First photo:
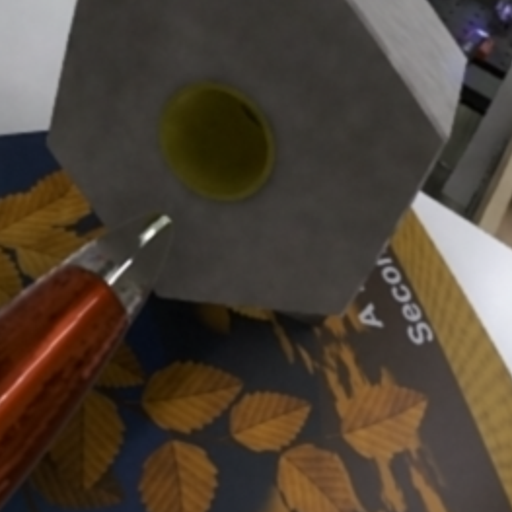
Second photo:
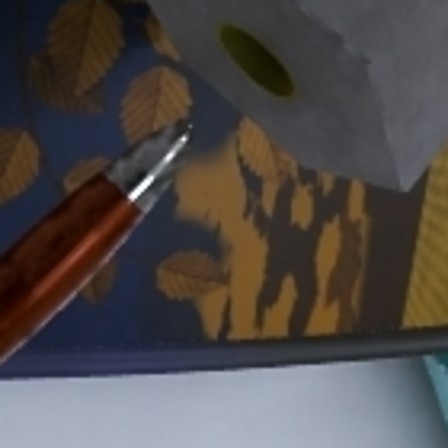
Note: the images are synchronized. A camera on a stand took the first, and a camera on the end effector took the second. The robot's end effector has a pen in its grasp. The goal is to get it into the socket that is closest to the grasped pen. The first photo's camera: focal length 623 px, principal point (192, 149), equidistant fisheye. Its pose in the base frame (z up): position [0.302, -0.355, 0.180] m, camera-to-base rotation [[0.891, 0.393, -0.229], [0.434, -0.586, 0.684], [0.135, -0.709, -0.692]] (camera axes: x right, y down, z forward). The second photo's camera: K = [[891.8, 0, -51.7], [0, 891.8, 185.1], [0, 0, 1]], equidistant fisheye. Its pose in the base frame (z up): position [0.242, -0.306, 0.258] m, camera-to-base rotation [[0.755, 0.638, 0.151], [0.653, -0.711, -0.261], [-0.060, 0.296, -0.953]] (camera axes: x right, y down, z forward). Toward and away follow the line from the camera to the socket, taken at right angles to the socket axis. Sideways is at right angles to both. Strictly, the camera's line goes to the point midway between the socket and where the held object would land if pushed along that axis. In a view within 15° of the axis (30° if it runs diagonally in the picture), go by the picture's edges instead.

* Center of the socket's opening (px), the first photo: (214, 143)
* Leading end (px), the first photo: (161, 222)
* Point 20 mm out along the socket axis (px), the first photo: (136, 206)
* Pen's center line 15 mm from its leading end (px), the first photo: (89, 300)
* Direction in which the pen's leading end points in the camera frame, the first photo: [0.47, -0.47, 0.74]
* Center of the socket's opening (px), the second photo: (256, 61)
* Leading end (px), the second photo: (189, 125)
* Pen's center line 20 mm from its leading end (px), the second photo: (100, 213)
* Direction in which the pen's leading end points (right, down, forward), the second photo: [0.70, -0.70, -0.14]
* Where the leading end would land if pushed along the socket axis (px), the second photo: (245, 66)
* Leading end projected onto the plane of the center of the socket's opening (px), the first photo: (209, 178)

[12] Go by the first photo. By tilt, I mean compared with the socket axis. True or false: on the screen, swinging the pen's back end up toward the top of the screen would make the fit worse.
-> False

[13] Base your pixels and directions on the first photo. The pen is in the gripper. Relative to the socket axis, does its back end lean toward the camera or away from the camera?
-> Away

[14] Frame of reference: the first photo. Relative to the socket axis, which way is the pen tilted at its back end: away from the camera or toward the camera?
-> Away

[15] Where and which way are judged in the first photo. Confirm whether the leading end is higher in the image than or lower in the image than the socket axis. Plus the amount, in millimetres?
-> 3 mm lower

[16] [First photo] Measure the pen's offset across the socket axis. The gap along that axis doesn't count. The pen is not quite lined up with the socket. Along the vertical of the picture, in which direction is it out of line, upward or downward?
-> Downward

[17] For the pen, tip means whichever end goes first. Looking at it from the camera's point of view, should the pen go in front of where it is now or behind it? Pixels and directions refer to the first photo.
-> front

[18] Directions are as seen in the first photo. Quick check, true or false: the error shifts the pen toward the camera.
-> False

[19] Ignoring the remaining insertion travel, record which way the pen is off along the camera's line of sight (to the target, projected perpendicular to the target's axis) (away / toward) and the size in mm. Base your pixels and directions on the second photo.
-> Away, 5 mm

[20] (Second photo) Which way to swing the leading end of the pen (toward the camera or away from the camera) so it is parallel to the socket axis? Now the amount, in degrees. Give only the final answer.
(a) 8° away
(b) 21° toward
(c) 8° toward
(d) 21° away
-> a

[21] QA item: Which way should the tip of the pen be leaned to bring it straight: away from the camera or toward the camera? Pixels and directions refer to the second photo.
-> The tip should be leaned 8° away from the camera.
